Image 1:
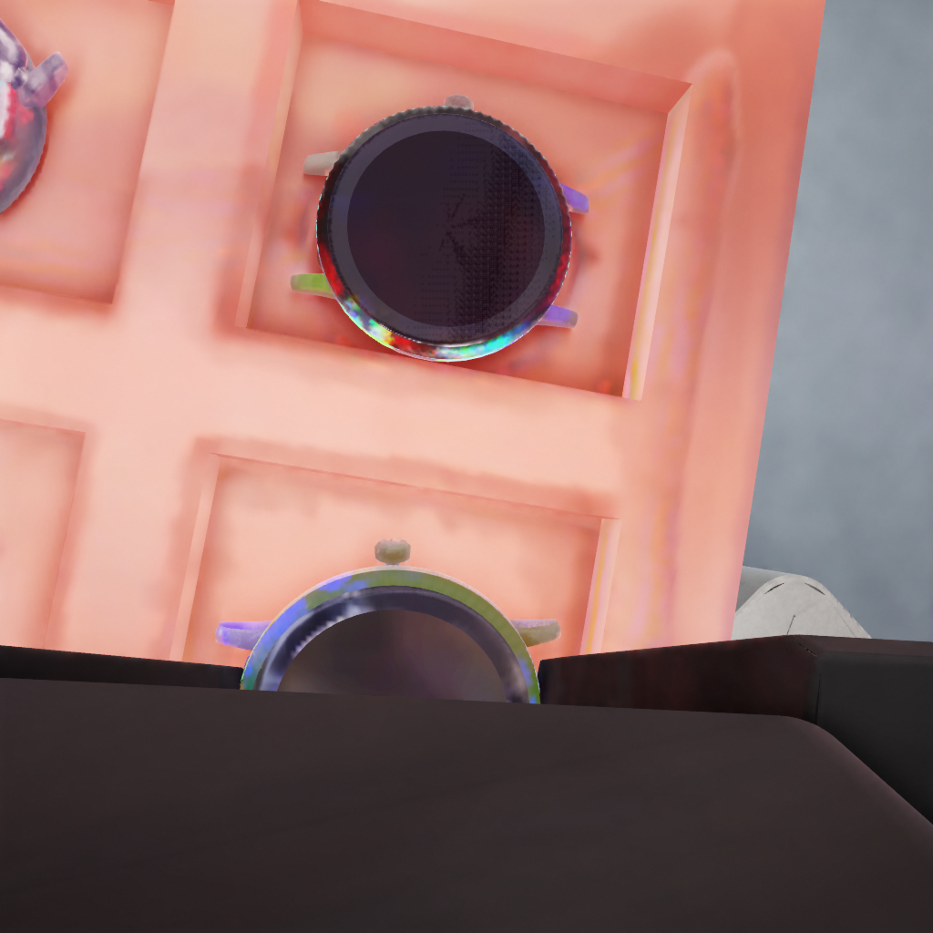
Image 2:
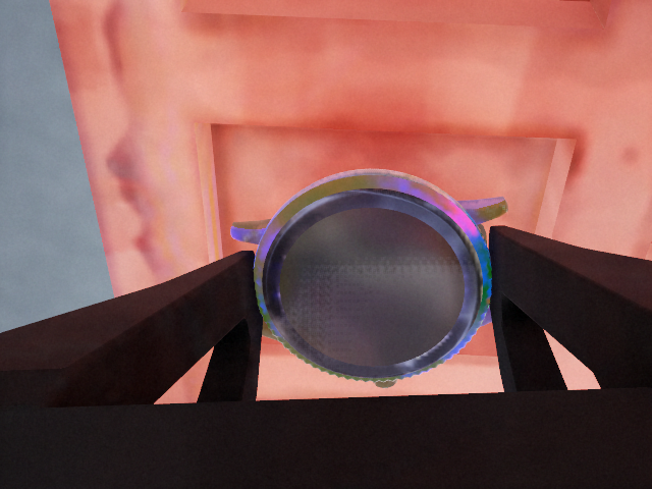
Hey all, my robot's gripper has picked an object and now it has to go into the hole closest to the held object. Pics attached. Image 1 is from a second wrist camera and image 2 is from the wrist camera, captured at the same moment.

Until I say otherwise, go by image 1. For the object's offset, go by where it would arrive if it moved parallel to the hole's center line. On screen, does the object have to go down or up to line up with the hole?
Up
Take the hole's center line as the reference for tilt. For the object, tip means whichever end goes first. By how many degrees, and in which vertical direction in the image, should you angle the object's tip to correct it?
11° down
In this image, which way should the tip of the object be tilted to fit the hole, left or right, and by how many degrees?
Left, 2 degrees
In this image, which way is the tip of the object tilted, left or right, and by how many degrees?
Right, 2 degrees
